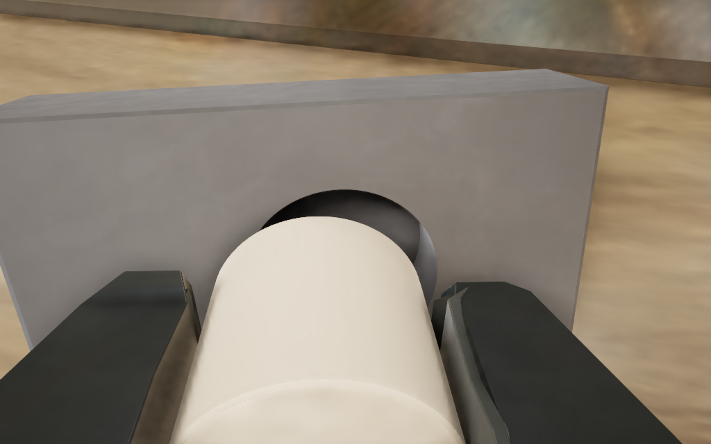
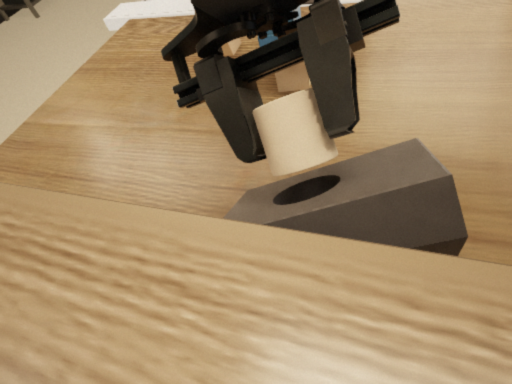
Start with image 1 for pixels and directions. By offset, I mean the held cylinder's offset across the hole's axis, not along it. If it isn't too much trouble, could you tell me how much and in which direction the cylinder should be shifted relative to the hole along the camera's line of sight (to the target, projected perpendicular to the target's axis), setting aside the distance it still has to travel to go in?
2 mm away from the camera
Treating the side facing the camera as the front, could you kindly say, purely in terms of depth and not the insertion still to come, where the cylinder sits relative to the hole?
In front of it
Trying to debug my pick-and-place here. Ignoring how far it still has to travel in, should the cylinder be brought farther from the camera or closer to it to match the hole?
Farther
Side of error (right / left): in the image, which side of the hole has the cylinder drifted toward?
Left
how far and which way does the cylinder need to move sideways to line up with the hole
4 mm right
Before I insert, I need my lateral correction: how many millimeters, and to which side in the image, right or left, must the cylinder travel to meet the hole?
4 mm, right
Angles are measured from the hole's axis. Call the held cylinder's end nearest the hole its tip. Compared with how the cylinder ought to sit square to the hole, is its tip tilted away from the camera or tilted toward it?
Toward it
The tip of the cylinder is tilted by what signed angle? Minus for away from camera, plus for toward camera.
+5°
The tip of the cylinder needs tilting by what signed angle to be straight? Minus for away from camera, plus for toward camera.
-5°
